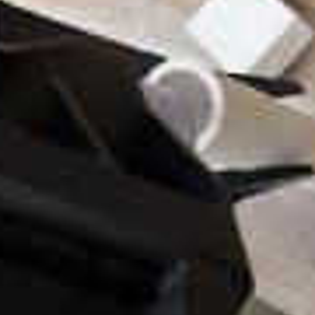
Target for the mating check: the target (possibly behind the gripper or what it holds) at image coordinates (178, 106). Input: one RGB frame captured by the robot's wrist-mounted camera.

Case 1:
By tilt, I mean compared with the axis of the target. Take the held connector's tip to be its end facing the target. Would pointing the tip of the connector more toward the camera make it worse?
Yes
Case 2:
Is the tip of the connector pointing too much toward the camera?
Yes
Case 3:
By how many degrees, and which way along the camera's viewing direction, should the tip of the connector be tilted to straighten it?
26.2° away from the camera
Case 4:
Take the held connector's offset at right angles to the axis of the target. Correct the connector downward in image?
No
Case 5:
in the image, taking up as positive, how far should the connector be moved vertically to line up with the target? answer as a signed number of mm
+12.9 mm
